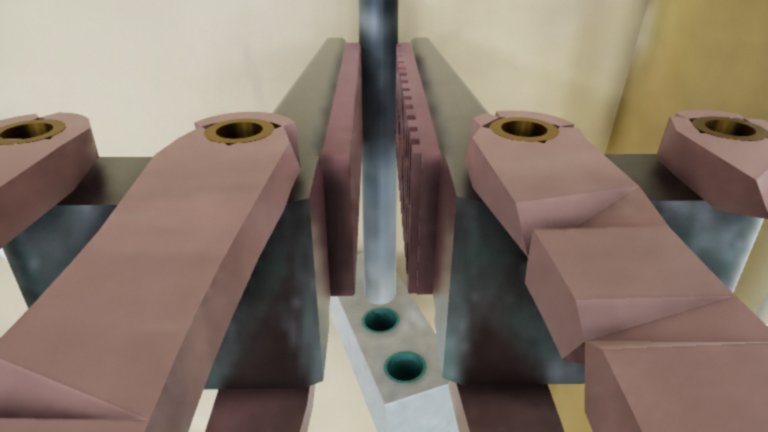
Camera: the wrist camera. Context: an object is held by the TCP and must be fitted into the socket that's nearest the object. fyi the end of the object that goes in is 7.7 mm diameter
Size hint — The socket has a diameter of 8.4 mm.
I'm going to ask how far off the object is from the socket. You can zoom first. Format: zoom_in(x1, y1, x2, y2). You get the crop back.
zoom_in(290, 160, 490, 360)
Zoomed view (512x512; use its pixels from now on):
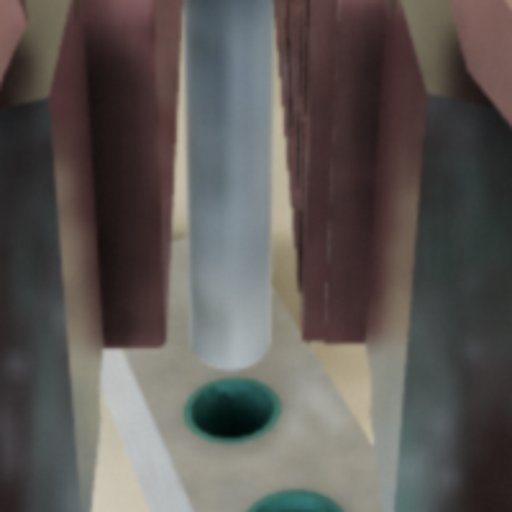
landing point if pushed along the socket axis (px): (237, 430)
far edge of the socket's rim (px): (229, 382)
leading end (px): (230, 351)
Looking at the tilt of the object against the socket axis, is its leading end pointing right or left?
left
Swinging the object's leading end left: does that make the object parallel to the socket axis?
no
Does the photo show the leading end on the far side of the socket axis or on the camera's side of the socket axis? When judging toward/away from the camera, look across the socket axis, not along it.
camera's side
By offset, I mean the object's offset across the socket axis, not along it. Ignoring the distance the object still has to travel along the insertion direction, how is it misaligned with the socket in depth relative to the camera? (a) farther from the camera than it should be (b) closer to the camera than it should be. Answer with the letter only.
b
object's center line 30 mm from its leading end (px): (228, 61)
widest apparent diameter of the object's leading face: 81 px
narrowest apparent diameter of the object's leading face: 46 px
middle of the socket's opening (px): (232, 409)
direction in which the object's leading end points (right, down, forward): [0.00, 0.90, 0.43]
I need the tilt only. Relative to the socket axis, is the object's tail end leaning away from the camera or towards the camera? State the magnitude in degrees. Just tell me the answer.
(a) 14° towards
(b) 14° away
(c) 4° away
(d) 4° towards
c
